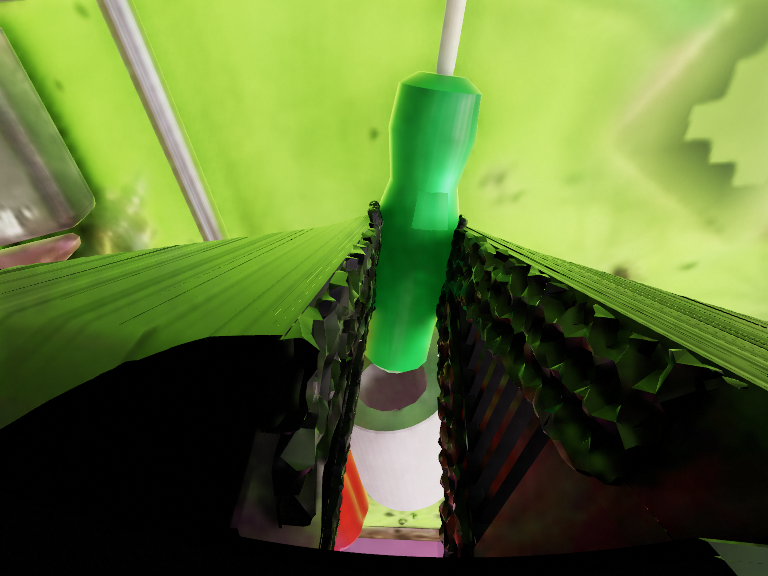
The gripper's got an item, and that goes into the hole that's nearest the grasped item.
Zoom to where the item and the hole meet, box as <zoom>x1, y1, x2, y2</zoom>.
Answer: <zoom>120, 60, 550, 490</zoom>
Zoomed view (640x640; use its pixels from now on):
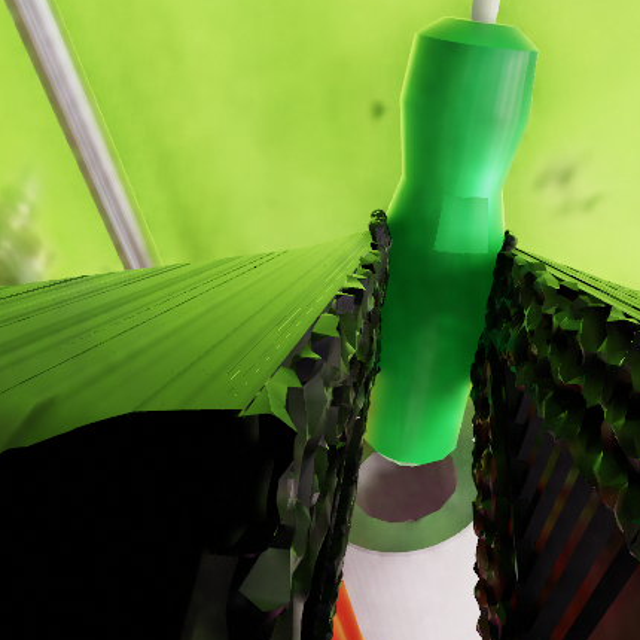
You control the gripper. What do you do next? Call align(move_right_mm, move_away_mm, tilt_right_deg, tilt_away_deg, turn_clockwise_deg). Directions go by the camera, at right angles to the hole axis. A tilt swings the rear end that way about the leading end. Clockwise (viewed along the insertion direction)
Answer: align(-1.7, -6.1, -15, 4, 0)
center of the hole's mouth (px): (404, 479)
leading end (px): (406, 445)
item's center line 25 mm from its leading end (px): (425, 334)
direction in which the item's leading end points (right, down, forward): [-0.11, 0.83, 0.54]
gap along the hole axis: 2.5 mm
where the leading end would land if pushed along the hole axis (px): (408, 454)
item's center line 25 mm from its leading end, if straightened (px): (384, 333)
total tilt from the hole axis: 15.7 degrees
